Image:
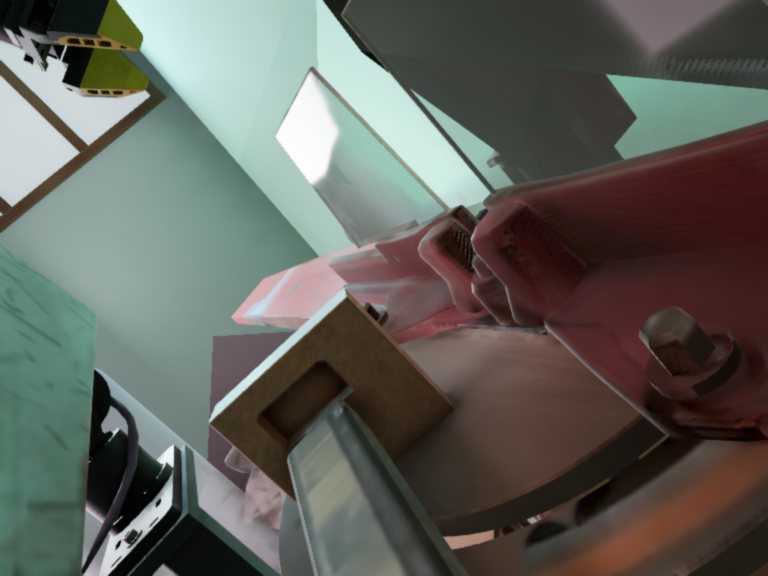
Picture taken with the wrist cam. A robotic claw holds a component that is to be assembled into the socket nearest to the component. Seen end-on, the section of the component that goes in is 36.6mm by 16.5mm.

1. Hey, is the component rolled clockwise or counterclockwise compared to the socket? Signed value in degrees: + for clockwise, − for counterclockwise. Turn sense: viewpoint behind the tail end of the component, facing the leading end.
-2.1

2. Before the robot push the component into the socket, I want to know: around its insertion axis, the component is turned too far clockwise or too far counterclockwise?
Too far counterclockwise

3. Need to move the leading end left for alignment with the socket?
yes

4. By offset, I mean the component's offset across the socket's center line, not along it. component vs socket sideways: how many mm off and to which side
9.1 mm, right

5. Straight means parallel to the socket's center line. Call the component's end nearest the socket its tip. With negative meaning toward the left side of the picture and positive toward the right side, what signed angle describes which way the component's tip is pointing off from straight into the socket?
-11.5°

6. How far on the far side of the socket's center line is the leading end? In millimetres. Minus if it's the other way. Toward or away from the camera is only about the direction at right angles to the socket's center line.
14.7

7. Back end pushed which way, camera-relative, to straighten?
Away from the camera.

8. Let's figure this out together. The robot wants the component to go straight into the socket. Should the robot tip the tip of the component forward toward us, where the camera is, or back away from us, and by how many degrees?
Forward toward us, 6.1 degrees.
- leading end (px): (325, 439)
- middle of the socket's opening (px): (304, 404)
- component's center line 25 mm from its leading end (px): (339, 459)
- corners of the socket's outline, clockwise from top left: (252, 420), (321, 356), (354, 389), (286, 451)
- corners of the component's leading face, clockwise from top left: (339, 397), (364, 419), (310, 481), (283, 459)
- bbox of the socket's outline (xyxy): [252, 356, 354, 451]
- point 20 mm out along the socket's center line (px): (303, 423)
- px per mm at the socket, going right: 2.3
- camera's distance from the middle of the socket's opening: 26.0 cm
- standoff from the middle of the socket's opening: 4.5 mm
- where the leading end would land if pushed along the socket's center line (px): (324, 434)
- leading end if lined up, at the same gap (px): (303, 408)
